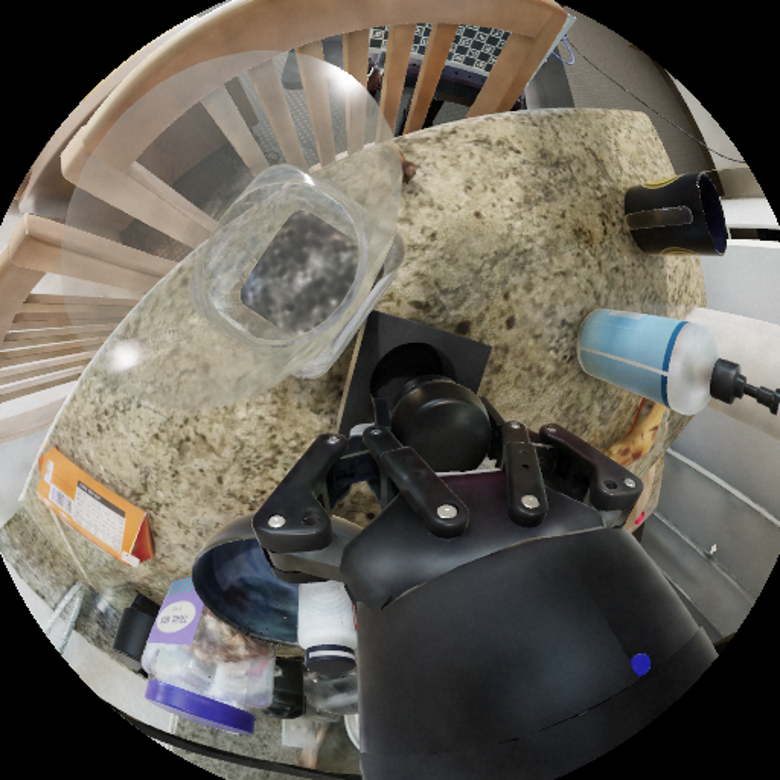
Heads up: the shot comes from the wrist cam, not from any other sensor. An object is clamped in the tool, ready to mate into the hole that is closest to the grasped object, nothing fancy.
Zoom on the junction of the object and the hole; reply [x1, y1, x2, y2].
[290, 290, 530, 530]
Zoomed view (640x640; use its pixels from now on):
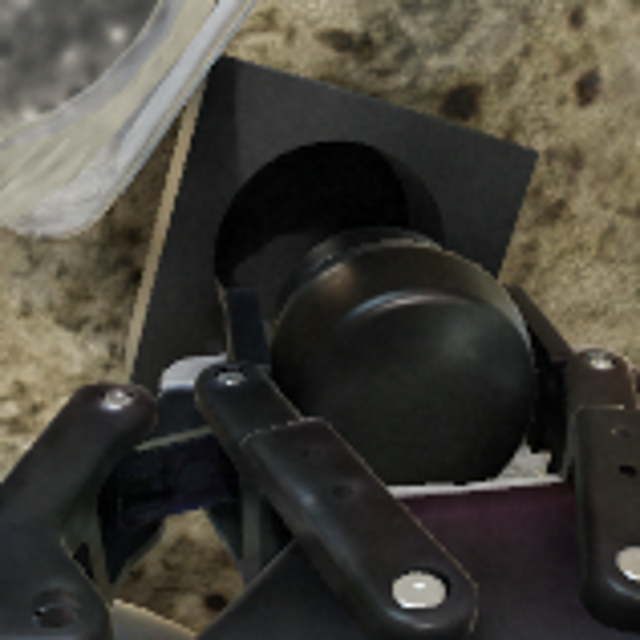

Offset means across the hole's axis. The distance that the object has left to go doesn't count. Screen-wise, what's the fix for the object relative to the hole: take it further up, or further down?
Take it further up on the screen.

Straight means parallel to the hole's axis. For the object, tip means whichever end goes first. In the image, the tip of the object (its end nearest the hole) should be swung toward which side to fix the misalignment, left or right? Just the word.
left

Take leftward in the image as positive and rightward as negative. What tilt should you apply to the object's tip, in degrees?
6°

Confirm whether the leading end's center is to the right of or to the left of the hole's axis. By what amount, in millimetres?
9.2 mm right

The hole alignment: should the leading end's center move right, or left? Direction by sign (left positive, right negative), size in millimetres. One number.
9.2

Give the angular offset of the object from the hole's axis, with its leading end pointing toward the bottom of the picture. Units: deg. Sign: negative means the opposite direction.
1

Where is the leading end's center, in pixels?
x=373, y=325

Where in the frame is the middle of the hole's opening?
x=333, y=260

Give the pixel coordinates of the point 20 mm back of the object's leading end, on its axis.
x=391, y=360

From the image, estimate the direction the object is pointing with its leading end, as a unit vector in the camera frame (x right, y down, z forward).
[-0.05, -0.28, 0.96]

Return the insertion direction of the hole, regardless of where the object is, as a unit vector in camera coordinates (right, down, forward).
[-0.15, -0.29, 0.95]

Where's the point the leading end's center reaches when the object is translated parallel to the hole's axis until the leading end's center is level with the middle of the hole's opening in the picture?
x=370, y=321
